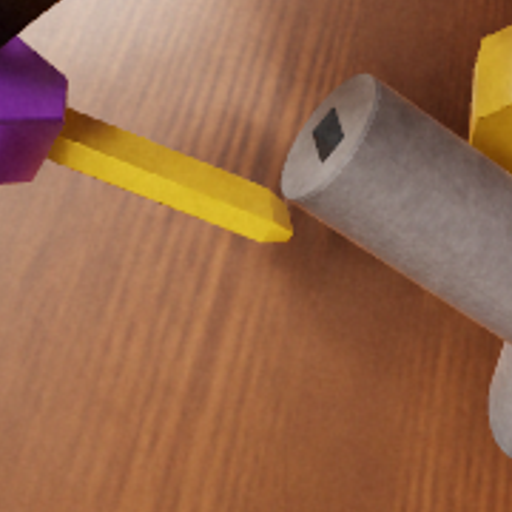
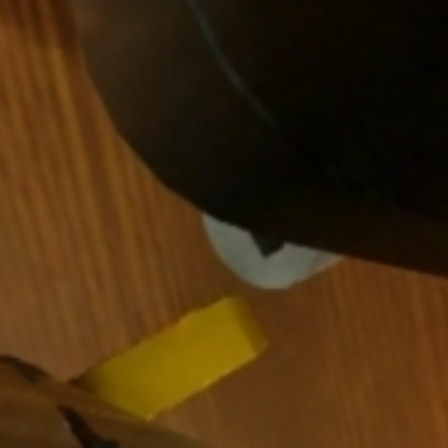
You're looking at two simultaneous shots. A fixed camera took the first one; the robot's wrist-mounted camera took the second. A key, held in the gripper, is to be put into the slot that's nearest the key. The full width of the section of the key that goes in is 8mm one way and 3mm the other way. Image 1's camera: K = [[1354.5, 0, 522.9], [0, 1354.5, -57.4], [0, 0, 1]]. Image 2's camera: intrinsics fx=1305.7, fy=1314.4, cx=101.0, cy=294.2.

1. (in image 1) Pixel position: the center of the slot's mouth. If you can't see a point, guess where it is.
(327, 134)
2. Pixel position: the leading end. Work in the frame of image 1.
(288, 224)
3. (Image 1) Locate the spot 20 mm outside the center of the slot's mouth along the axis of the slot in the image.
(188, 39)
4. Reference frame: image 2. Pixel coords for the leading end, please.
(253, 318)
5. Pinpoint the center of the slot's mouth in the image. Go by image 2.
(255, 218)
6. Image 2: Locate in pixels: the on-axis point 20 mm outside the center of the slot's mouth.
(129, 277)
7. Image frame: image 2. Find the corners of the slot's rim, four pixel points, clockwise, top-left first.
(225, 190), (245, 175), (286, 246), (264, 260)
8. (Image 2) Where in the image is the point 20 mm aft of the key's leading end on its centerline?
(118, 394)
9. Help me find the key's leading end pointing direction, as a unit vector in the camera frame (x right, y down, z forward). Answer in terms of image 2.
[0.80, -0.41, 0.44]
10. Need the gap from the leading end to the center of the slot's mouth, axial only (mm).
0.5 mm
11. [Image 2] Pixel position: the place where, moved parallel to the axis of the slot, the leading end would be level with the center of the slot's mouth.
(255, 317)
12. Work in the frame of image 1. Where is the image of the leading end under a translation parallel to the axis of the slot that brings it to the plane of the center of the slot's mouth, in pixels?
(291, 226)
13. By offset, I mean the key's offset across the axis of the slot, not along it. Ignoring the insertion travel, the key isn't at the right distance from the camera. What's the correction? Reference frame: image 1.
Move it farther from the camera.
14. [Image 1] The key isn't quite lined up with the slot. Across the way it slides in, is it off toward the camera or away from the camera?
toward
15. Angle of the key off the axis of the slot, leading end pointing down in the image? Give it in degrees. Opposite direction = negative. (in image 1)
-10.2
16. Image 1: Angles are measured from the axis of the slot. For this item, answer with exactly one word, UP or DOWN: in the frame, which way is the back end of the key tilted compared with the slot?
DOWN
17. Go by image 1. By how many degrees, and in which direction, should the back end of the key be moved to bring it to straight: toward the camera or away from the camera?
2.8°, toward the camera
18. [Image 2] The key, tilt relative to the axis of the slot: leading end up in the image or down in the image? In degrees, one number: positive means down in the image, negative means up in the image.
-1.2
